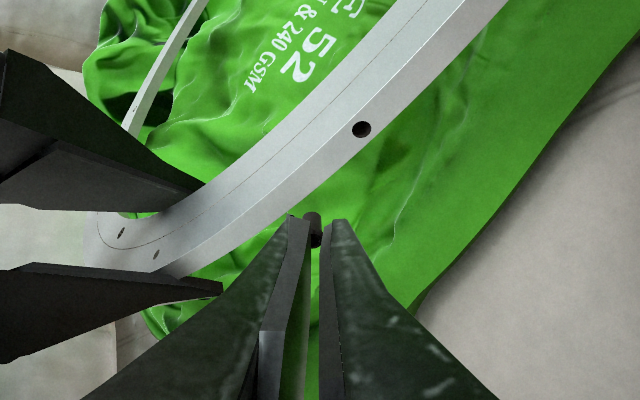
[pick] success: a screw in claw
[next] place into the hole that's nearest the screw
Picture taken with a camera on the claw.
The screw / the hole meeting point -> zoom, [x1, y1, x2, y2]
[220, 80, 440, 300]
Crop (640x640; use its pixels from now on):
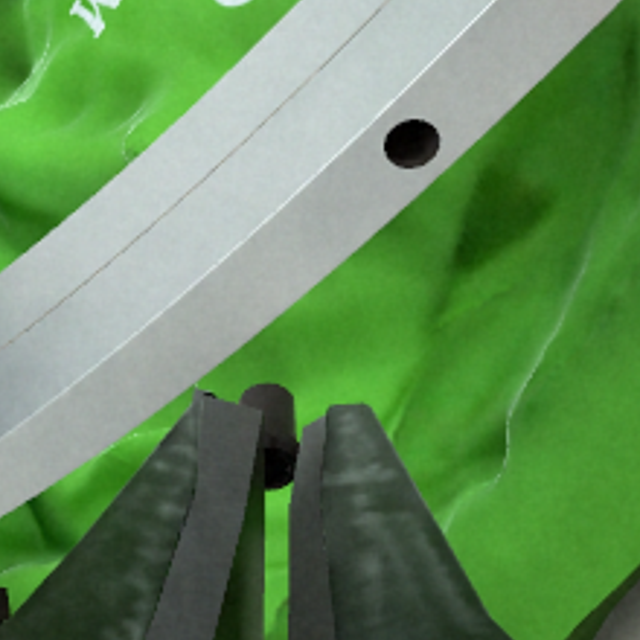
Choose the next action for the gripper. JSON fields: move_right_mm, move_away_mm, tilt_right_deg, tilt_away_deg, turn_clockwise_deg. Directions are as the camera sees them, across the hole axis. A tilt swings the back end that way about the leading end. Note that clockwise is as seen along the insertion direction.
{"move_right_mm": 14.5, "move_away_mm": -9.1, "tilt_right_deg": 3, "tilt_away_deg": 1, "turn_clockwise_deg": 0}
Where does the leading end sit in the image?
(266, 404)
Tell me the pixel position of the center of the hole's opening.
(412, 144)
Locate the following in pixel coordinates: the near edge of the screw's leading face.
(261, 382)
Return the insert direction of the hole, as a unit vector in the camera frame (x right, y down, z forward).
[-0.09, -0.62, 0.78]
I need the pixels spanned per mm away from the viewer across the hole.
10.9
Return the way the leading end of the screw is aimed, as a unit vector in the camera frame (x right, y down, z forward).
[-0.03, -0.62, 0.78]
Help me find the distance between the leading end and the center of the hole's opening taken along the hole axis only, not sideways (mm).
16.7 mm
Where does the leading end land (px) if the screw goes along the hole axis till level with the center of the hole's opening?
(251, 272)
